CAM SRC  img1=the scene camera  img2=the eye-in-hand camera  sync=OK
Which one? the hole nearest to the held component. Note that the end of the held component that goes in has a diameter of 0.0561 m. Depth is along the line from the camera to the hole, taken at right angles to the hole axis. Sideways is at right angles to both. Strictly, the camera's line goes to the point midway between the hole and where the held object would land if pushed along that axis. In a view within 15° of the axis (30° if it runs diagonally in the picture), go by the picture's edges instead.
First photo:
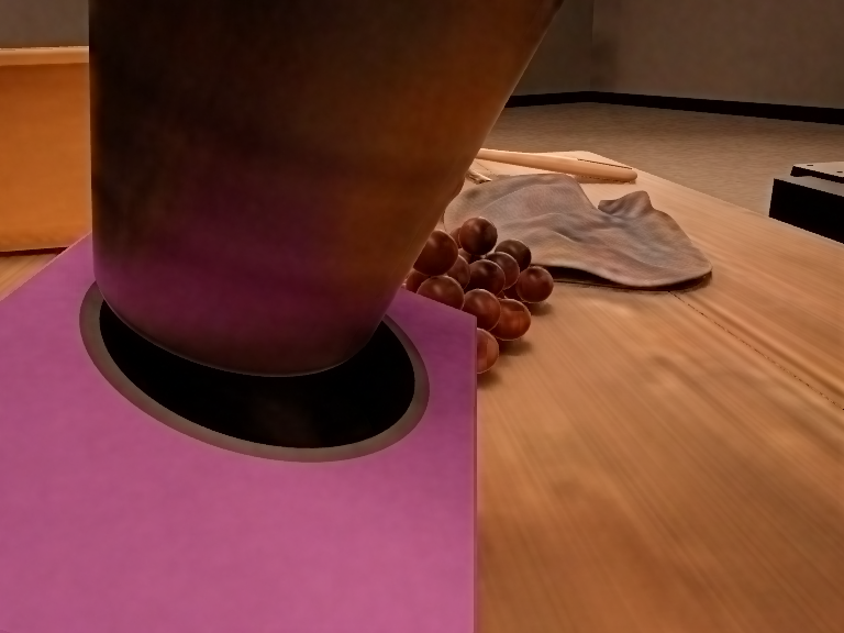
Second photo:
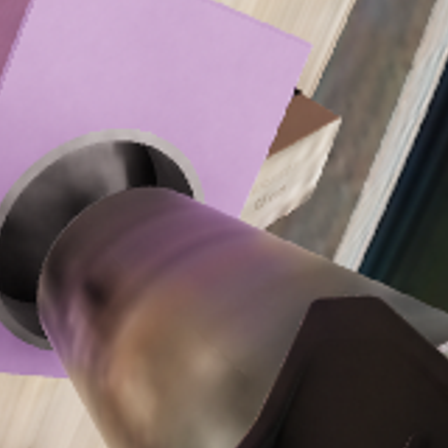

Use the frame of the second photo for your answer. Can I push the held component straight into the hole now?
Not yet. Move the held component 0.8 mm toward the top of the picture and 9.3 mm to the near side. Then push it straight in.
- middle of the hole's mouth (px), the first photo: [269, 337]
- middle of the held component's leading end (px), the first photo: [240, 296]
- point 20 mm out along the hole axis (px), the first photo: [299, 244]
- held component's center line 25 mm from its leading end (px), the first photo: [273, 175]
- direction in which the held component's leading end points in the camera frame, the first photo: [-0.34, 0.81, 0.47]
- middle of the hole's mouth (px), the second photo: [100, 246]
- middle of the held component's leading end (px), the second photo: [123, 274]
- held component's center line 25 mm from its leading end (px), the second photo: [175, 322]
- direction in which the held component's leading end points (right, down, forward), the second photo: [-0.53, -0.34, 0.78]
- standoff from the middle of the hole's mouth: 3.1 mm
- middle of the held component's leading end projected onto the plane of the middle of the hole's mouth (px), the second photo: [118, 268]
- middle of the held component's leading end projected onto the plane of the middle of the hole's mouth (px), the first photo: [236, 310]
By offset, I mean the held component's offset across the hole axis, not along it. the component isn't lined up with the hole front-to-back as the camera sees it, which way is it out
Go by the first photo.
back, away from the camera
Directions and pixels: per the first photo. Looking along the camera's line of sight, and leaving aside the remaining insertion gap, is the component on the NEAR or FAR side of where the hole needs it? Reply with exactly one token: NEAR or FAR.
FAR
